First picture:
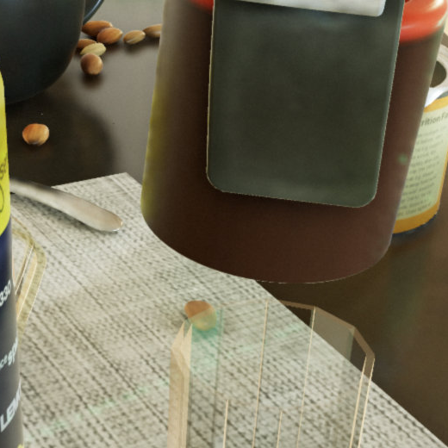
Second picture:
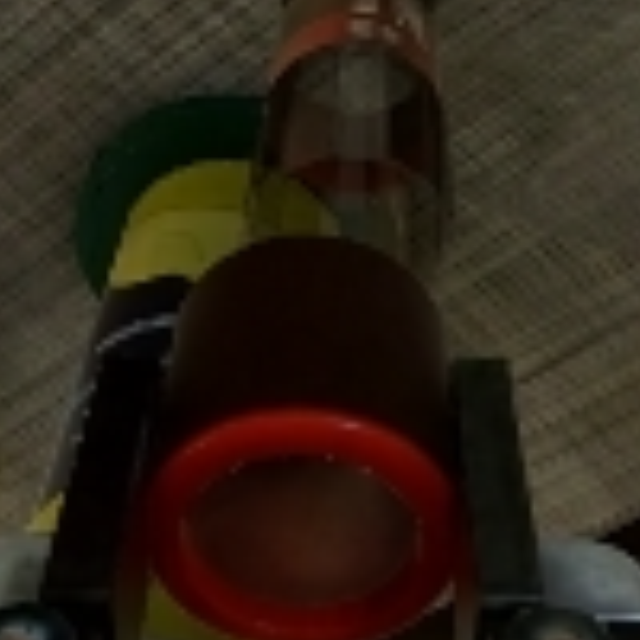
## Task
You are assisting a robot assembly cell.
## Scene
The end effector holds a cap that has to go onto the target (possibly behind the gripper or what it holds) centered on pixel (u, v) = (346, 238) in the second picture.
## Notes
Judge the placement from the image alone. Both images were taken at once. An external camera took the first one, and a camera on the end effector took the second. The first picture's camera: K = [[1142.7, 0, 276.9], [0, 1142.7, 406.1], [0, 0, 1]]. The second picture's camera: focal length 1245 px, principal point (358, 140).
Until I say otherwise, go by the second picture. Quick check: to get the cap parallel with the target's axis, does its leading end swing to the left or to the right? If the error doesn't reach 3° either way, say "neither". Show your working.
Leading end at (310, 348)
30 mm back along its center line: (299, 504)
If it were straight, that would be at (294, 514)
The difference has a component of 3.8 px to the right
At about 8.31 px/mm, that's 3.8 / 8.31 = 0.5 mm
Its rear end leans asin(0.5 / 30) = 1° that way, so its leading end points to the left
So: neither

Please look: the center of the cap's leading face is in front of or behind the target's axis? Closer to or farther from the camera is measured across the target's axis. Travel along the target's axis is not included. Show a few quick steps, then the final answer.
The second picture: leading end at (310, 348), target at (346, 238)
The first picture: leading end at (266, 217), target at (273, 351)
Let g be the gap along the axis, d the offset away from the second picture's camera, and s the offset to the right in the second picture
s ≈ -4.0 mm
In the second picture it looks 15.7 mm out along the axis: 0.59 g + 0.8 d + 0.01 s = 15.7
In the first picture it looks 20.4 mm out along the axis: 0.83 g + 0.05 d - 0.55 s = 20.4
Solving: g = 21.7 mm, d = 3.7 mm
So: behind

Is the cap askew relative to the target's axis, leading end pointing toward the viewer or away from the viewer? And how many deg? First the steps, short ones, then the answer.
Leading end at (310, 348)
30 mm back along its center line: (299, 504)
If it were straight, that would be at (294, 514)
The difference has a component of 10.5 px toward the viewer
At about 5.73 px/mm, that's 10.5 / 5.73 = 1.8 mm
Its rear end leans asin(1.8 / 30) = 3° that way, so its leading end points away from the viewer
So: away, 3°
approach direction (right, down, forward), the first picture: [-0.09, 0.80, 0.59]
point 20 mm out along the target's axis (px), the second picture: (340, 323)
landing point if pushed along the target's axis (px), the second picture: (319, 255)
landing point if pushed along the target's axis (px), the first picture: (255, 334)

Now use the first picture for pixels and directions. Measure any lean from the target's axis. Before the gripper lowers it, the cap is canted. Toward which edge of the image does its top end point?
Right

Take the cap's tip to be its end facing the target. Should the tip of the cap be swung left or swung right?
It should be swung right.

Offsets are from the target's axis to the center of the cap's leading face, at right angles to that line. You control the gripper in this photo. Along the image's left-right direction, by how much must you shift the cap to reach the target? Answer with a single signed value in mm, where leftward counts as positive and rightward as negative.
-3.1 mm

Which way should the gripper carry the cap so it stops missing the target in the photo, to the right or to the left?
It should carry it to the right.
